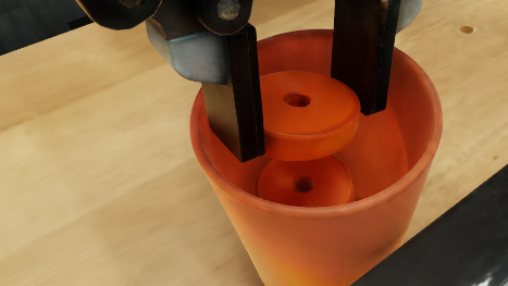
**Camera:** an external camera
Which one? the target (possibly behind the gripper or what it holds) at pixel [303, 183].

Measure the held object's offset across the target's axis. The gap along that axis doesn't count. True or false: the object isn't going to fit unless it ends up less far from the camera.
False

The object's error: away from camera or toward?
Toward the camera.

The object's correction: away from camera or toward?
Away from the camera.

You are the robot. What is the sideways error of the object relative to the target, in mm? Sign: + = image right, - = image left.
-0.6 mm

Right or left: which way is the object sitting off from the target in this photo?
left

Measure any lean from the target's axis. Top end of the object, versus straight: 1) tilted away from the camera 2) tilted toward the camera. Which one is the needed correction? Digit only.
2

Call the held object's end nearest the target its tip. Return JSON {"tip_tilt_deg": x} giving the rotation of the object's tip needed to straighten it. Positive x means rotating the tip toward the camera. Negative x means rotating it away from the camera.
{"tip_tilt_deg": -12}

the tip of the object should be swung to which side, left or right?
right

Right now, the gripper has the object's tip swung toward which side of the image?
Left

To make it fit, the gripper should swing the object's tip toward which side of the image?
Right
